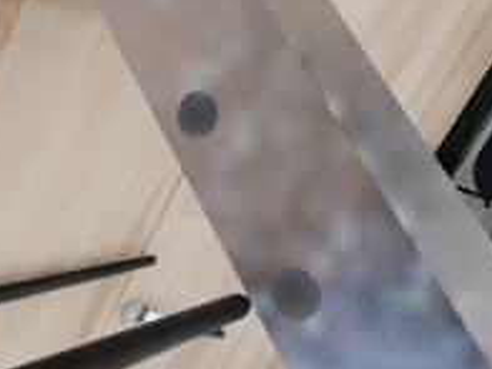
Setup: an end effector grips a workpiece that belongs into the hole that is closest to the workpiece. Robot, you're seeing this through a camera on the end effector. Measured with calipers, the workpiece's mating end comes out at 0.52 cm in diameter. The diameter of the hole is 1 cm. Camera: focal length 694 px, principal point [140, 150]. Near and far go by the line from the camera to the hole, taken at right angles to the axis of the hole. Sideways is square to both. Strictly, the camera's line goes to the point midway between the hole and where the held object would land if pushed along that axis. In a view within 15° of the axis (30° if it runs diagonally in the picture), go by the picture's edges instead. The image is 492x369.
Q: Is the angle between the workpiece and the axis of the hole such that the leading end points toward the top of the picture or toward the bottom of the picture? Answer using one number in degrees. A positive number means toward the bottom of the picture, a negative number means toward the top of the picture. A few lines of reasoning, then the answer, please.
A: Leading end at [244, 303]
30 mm back along its center line: [149, 340]
If it were straight, that would be at [148, 336]
The difference has a component of 3.8 px toward the bottom of the picture
At about 6.53 px/mm, that's 3.8 / 6.53 = 0.6 mm
Its back end leans asin(0.6 / 30) = 1° that way, so its leading end points toward the top of the picture
Answer: -1
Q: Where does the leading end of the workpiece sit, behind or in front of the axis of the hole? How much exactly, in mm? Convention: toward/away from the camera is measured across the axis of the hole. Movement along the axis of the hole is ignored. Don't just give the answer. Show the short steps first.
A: Leading end at [244, 303], hole at [295, 294]
Gap along the axis ≈ 3.0 mm
Pushed straight in, it lands at [252, 300]
Its miss has a component of 42.3 px away from the viewer
Scale that way ≈ 4.55 px/mm
Offset = 42.3 / 4.55 = 9.3 mm
Answer: behind, 9.3 mm
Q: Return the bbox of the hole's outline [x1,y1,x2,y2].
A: [271, 267, 320, 321]
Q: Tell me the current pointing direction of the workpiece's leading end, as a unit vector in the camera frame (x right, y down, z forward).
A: [0.62, -0.02, 0.78]
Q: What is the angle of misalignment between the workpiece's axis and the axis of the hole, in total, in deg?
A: 1°
